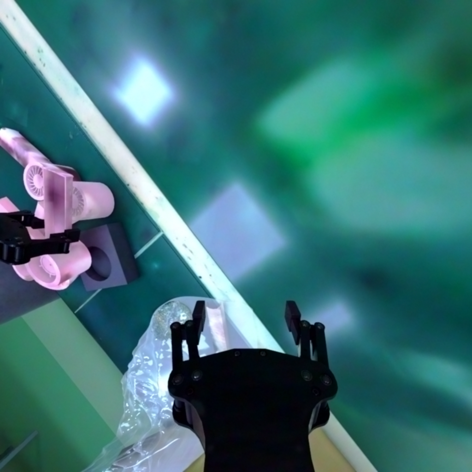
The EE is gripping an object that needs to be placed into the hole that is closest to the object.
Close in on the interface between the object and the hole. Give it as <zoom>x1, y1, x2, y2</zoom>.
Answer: <zoom>30, 190, 160, 320</zoom>
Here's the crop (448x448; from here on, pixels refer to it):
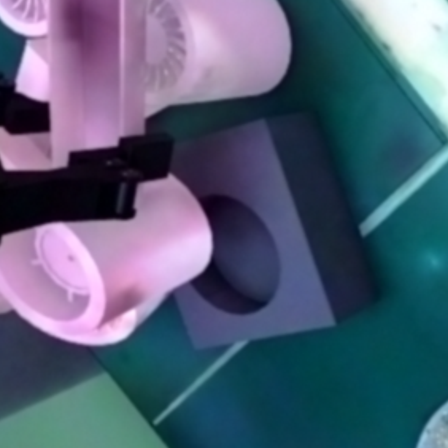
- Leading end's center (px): [156, 222]
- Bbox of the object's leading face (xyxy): [102, 162, 212, 279]
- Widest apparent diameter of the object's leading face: 134 px
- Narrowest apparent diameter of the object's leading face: 87 px
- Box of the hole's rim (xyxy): [176, 194, 280, 315]
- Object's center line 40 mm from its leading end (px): [63, 261]
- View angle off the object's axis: 56.3°
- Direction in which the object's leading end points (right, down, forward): [0.21, -0.31, 0.92]
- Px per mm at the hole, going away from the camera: 1.5
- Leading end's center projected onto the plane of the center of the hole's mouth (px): [199, 210]
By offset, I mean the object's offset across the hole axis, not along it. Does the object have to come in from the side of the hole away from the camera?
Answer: Yes
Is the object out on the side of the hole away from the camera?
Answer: Yes
